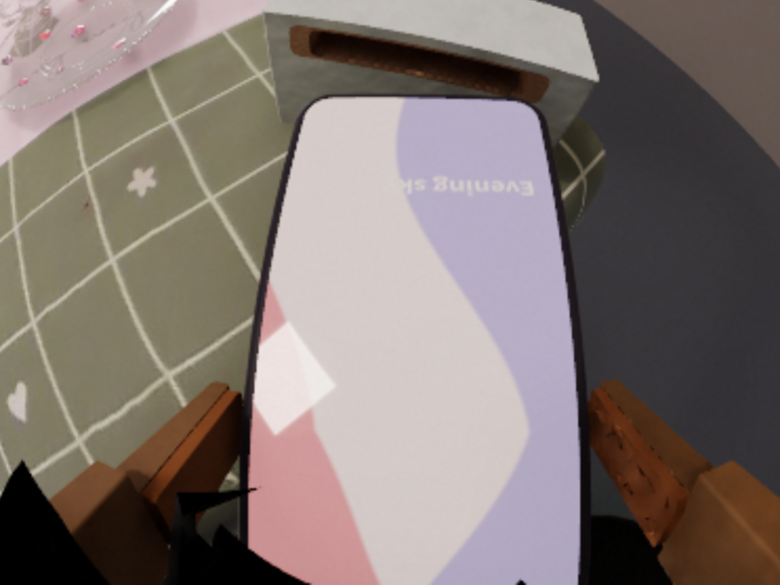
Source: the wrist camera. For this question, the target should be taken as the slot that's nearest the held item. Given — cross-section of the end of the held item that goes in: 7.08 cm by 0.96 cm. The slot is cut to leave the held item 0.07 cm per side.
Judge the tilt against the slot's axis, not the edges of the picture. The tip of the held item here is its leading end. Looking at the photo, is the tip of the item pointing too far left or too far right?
It's pointing too far left.

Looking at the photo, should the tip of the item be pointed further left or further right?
It should be pointed further right.

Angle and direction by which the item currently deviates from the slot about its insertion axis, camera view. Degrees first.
9° counterclockwise

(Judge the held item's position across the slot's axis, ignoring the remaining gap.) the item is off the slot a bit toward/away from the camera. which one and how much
away, 1.4 mm

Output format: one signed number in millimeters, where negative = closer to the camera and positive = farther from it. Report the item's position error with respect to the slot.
1.4

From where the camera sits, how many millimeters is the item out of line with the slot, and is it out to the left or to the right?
3.8 mm, to the right

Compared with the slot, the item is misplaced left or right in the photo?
Right
